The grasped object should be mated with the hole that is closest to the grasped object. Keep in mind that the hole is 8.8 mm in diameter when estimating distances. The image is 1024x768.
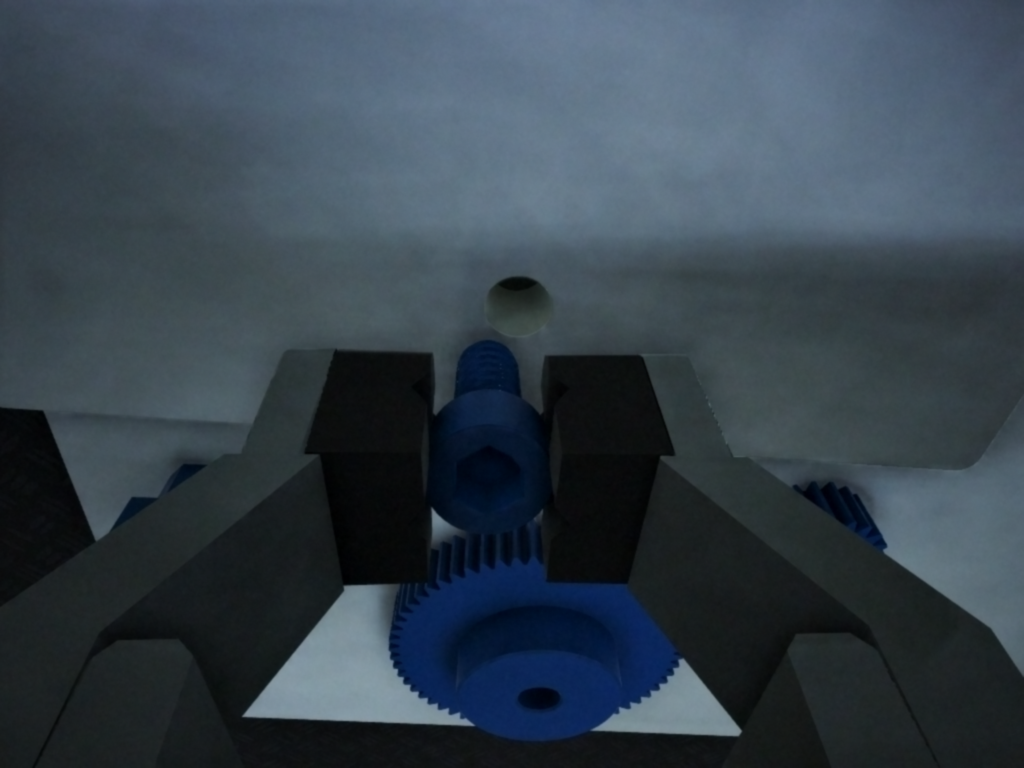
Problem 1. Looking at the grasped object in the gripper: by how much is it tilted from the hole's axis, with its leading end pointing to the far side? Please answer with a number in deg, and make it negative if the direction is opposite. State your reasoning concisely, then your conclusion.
Leading end at (487, 368)
20 mm back along its center line: (488, 442)
If it were straight, that would be at (483, 471)
The difference has a component of 26.9 px to the near side
At about 6.95 px/mm, that's 26.9 / 6.95 = 3.9 mm
Its rear end leans asin(3.9 / 20) = 11° that way, so its leading end points to the far side
So: 11

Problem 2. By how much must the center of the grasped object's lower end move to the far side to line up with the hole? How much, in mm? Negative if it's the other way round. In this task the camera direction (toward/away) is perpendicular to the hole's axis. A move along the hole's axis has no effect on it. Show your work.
Leading end at (487, 368), hole at (518, 308)
Gap along the axis ≈ 3.9 mm
Pushed straight in, it lands at (488, 353)
Its miss has a component of 45.0 px to the far side
Scale that way ≈ 6.34 px/mm
Offset = 45.0 / 6.34 = 7.1 mm
So: -7.1

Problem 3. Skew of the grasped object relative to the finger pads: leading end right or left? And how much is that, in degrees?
1 deg right

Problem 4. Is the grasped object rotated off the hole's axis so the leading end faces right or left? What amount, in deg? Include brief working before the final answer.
Leading end at (487, 368)
20 mm back along its center line: (488, 442)
If it were straight, that would be at (483, 471)
The difference has a component of 4.7 px right
At about 9.28 px/mm, that's 4.7 / 9.28 = 0.5 mm
Its rear end leans asin(0.5 / 20) = 1° that way, so its leading end points left
So: 1 deg left

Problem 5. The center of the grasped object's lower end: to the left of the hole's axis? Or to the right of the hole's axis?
left

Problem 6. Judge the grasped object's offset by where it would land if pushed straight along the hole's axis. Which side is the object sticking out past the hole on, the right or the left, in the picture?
left

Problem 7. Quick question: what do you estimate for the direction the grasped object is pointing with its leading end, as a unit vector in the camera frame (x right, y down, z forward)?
[-0.04, -0.41, 0.91]

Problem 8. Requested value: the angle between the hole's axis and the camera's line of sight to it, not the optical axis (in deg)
29
